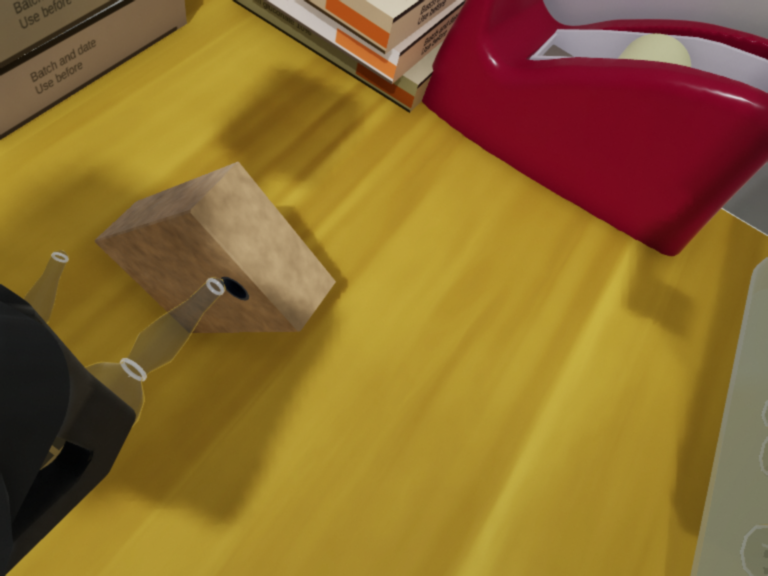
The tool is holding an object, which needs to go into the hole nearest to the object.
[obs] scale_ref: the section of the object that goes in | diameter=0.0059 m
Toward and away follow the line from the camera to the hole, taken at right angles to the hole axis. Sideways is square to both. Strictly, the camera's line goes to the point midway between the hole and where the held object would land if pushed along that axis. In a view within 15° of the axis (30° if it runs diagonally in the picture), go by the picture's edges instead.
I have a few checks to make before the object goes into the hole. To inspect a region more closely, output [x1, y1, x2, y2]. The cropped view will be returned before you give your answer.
[140, 190, 330, 380]
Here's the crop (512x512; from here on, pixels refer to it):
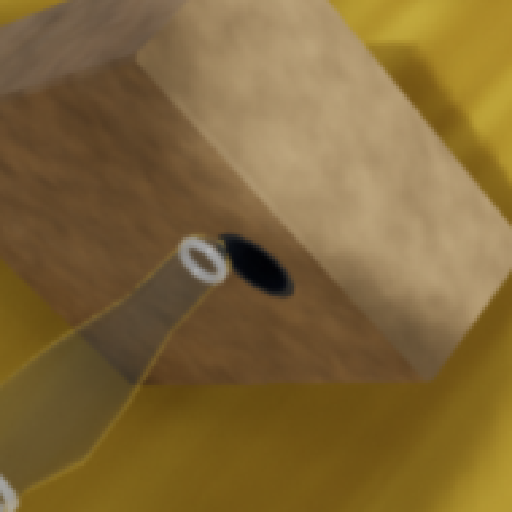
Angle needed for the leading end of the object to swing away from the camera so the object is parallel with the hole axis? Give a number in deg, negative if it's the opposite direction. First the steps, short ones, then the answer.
If it were straight, the object would be seen about 67° from end-on
It's seen about 59° from end-on
Its rear end leans 67 - 59 = 8° towards the camera, so its leading end points away from the camera
Answer: -8
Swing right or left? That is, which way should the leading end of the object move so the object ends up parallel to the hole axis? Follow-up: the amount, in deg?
3° left
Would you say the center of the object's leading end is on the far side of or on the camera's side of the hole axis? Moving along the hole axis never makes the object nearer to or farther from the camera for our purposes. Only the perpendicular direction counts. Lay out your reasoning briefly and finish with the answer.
Leading end at [222, 241], hole at [255, 266]
Gap along the axis ≈ 1.1 mm
Pushed straight in, it lands at [229, 232]
Its miss has a component of 10.2 px towards the camera
Scale that way ≈ 4.23 px/mm
Offset = 10.2 / 4.23 = 2.4 mm
Answer: Camera's side
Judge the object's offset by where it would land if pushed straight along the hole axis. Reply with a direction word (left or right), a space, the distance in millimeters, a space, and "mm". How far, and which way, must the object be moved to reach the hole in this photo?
right 3.9 mm
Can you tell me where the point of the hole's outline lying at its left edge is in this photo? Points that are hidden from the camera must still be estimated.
[225, 242]
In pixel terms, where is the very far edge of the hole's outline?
[245, 277]
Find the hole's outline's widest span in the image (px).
76
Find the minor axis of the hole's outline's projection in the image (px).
30
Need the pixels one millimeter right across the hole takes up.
10.6
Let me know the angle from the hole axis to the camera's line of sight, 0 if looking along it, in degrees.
67
